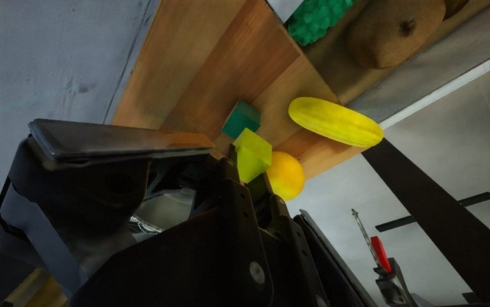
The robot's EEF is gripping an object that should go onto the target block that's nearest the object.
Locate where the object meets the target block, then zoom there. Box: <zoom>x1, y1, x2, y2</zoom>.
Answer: <zoom>200, 80, 300, 180</zoom>
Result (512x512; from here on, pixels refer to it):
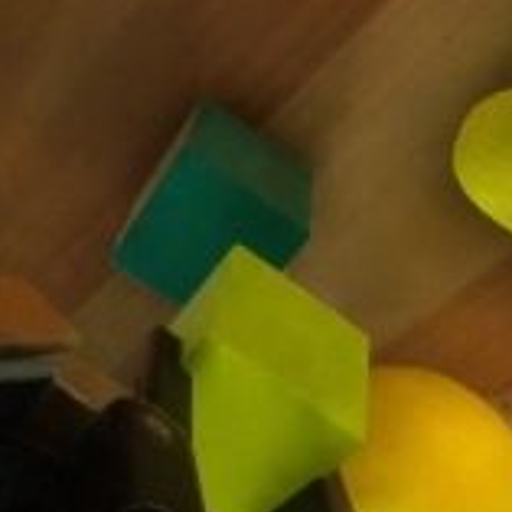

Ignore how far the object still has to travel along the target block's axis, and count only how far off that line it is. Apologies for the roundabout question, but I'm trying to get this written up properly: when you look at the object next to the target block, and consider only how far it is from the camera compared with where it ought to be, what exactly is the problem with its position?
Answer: It's too far from the camera

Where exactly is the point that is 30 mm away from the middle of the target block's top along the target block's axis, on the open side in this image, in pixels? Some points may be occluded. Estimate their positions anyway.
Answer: (184, 338)

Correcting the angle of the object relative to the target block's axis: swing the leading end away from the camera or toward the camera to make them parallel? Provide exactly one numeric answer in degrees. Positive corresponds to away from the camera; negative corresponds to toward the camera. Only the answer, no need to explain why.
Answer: -1

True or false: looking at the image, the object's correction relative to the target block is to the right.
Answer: False

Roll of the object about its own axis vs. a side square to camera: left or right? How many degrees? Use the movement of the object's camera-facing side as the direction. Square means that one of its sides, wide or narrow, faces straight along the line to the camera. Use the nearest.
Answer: right, 25°

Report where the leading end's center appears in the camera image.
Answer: (257, 343)

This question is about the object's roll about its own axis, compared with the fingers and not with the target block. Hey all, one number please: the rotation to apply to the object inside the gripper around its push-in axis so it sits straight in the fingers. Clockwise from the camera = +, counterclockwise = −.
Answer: 5°

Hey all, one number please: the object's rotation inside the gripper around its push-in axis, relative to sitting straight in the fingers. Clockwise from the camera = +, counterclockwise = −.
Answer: -5°

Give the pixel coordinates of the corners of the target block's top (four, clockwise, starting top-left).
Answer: (182, 147), (314, 236), (228, 338), (105, 263)

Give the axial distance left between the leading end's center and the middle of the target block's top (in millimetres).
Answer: 18 mm

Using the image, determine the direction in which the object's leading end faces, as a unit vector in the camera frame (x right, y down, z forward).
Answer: [0.15, -0.58, 0.80]

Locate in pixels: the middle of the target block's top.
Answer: (207, 250)

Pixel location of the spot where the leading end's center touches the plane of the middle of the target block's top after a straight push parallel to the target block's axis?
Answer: (264, 290)
